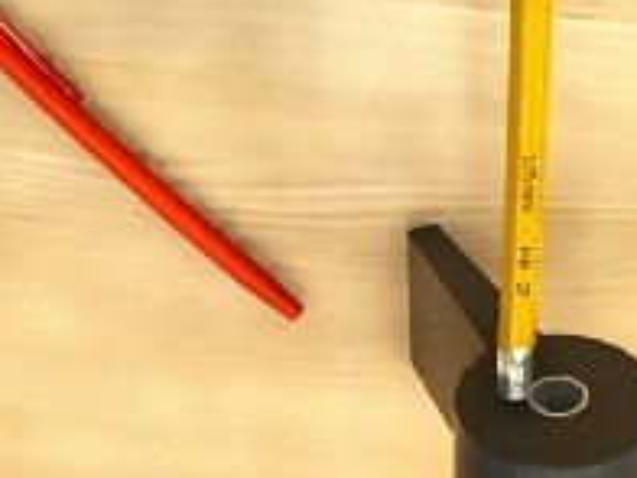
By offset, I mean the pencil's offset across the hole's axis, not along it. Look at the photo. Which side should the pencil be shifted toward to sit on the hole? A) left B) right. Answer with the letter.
B

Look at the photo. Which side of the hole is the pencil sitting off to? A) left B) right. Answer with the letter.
A

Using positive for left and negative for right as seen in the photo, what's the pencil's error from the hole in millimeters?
+9.7 mm

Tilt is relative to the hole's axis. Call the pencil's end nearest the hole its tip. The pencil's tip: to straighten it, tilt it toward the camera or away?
Away, by 2°.

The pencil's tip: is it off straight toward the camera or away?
Toward, by 2°.
